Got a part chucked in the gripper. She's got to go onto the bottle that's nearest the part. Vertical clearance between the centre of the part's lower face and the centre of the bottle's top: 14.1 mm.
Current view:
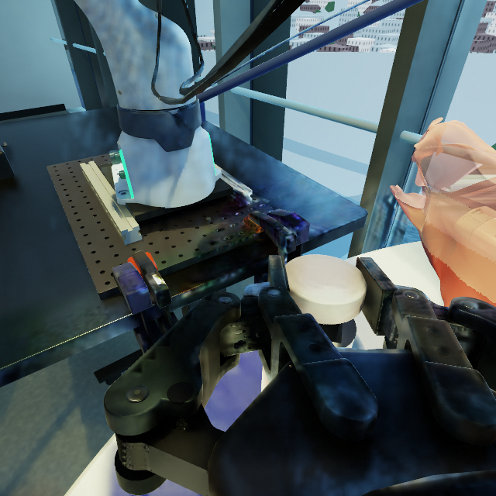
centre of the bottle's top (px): [321, 322]
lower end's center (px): [320, 296]
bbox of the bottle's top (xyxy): [286, 297, 356, 351]
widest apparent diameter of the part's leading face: 84 px
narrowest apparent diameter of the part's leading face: 51 px
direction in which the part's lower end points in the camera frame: [-0.02, 0.86, 0.51]
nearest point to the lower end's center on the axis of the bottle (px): [325, 302]
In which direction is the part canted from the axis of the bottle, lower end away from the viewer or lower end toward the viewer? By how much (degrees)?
6 degrees toward
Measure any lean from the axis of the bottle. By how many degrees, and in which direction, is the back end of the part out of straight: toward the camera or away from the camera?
6°, away from the camera
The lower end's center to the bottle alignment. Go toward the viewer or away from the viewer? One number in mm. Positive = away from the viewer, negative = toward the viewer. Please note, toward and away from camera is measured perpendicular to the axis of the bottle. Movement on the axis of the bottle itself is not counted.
-4
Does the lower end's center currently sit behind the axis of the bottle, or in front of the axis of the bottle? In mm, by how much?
4 mm behind
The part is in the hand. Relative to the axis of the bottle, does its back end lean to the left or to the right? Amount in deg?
1 degree left
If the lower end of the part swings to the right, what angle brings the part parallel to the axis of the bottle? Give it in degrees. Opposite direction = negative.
-1
